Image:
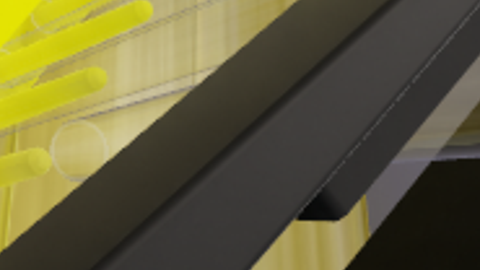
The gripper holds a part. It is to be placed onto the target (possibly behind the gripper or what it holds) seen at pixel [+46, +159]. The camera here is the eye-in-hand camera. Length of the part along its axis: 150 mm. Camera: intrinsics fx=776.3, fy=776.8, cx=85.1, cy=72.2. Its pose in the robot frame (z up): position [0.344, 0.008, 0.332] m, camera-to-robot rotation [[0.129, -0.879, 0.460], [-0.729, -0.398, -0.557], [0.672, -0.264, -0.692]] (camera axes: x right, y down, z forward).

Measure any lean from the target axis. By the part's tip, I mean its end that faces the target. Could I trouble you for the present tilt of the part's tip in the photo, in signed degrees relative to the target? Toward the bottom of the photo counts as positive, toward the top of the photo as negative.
-2°

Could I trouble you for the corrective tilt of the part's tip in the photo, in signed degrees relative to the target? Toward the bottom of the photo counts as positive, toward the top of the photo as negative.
+2°

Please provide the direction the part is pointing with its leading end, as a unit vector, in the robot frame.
[0.25, -0.32, -0.91]

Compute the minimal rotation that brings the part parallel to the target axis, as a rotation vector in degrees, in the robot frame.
[19, 15, 0]
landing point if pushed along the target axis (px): (67, 154)
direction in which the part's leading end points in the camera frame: [-0.35, 0.15, 0.92]
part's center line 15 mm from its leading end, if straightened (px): (123, 137)

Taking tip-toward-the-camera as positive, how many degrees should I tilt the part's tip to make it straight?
24 degrees

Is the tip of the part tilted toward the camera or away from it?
away

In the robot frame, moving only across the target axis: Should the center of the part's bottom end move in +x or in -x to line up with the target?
-x

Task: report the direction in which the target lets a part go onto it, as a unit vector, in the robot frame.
[0.00, 0.00, -1.00]
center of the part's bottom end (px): (79, 150)
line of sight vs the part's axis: 20°

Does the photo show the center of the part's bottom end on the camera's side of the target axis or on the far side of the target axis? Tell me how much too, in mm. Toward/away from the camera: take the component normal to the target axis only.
7 mm to the far side

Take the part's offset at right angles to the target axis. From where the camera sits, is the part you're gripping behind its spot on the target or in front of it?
Behind
